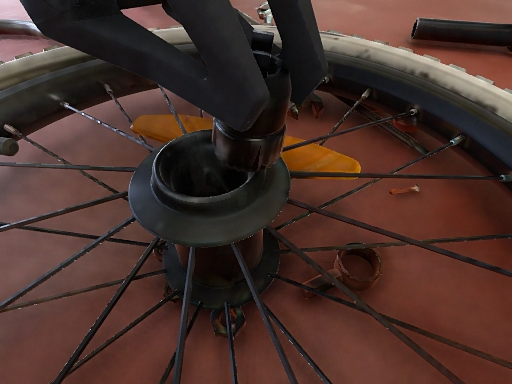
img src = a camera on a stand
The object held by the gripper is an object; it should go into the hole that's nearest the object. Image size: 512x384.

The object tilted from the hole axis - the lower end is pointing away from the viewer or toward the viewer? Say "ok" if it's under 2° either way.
ok
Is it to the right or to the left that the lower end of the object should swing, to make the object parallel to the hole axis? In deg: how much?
Right, 7°
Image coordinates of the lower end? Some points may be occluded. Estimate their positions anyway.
(246, 151)
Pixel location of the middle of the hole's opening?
(207, 159)
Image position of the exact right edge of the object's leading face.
(278, 152)
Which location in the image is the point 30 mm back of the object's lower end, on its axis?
(257, 67)
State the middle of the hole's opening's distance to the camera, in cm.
10.8 cm
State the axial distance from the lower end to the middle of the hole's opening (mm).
2.9 mm
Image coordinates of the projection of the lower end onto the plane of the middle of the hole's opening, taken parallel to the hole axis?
(246, 158)
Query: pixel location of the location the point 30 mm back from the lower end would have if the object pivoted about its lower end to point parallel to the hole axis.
(243, 66)
